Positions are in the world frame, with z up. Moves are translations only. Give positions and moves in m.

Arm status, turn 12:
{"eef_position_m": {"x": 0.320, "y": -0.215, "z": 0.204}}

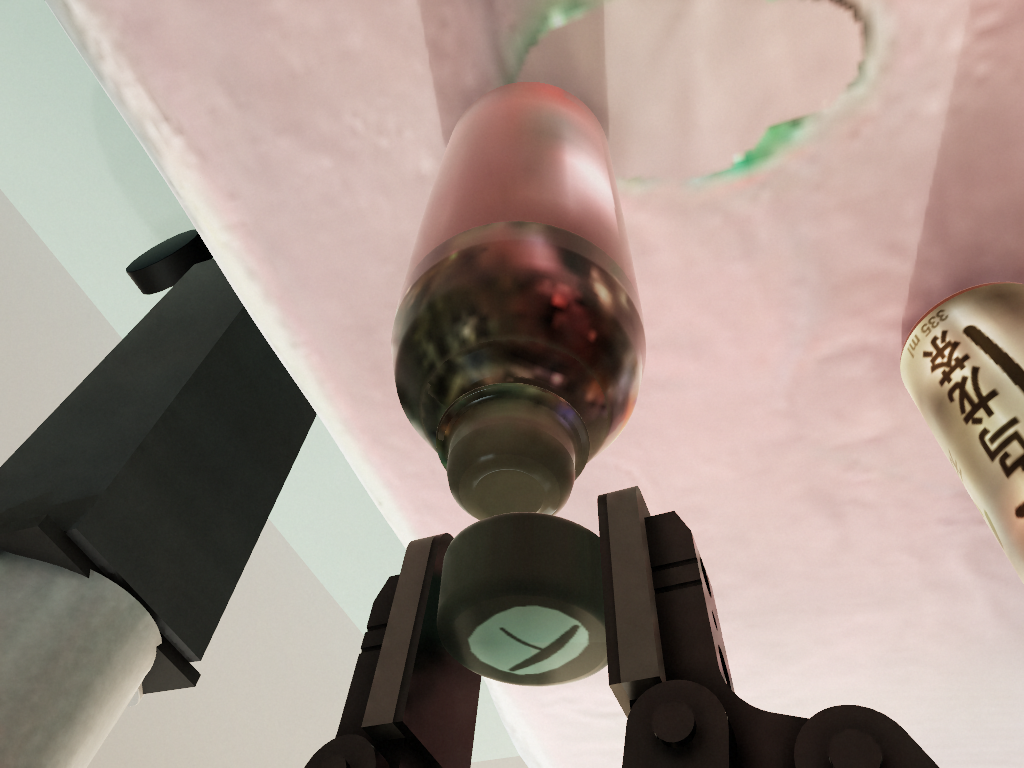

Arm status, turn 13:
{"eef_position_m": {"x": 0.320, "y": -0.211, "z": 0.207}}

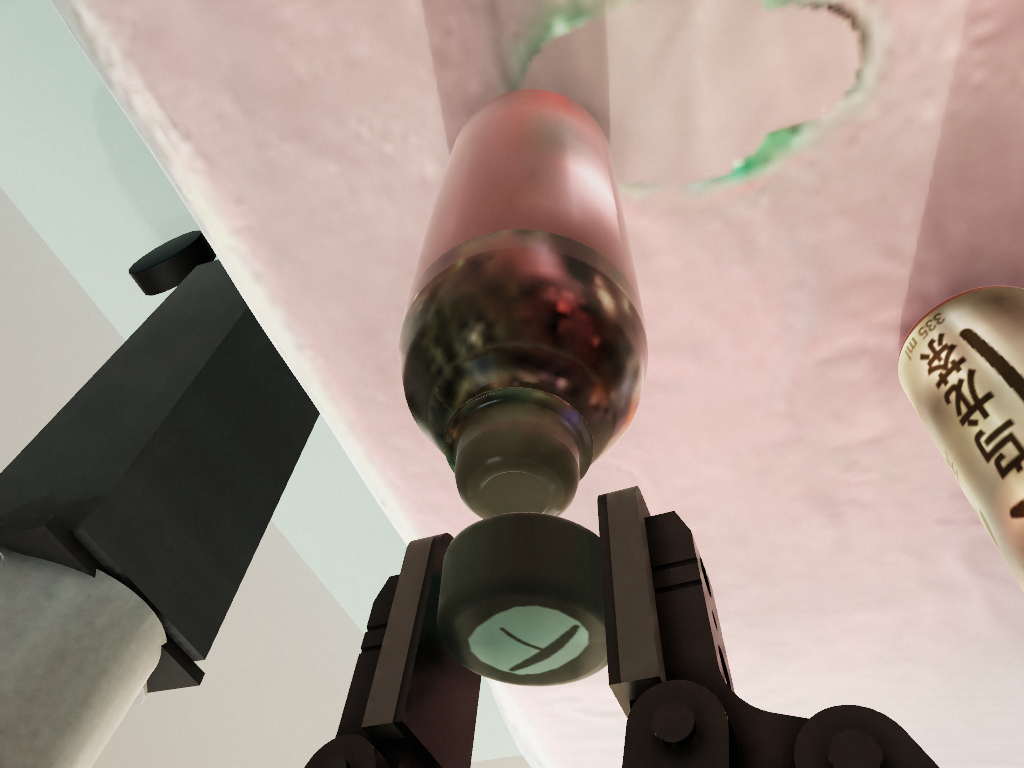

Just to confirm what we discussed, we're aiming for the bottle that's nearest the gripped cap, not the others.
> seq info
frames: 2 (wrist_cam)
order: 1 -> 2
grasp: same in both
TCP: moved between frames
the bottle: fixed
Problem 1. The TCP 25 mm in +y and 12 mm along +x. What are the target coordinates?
{"x": 0.332, "y": -0.186, "z": 0.207}
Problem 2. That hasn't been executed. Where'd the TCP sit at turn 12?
{"x": 0.320, "y": -0.215, "z": 0.204}
